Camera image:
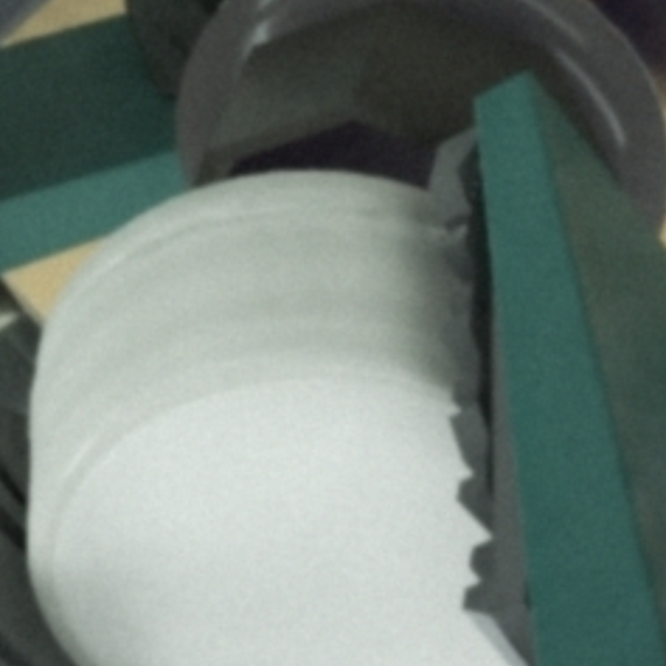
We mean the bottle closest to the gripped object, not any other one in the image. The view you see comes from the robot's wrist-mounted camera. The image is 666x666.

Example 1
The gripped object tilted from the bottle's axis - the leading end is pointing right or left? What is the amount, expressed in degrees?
left, 15 degrees
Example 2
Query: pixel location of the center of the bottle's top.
(373, 287)
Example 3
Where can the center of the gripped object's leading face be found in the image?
(303, 378)
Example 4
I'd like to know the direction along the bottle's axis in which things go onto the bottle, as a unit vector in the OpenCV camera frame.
[0.31, -0.54, 0.78]
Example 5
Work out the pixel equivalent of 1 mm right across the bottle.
13.9
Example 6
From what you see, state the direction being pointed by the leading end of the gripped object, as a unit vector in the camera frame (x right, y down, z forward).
[0.05, -0.59, 0.80]
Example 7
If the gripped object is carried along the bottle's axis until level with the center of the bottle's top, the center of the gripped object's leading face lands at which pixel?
(343, 276)
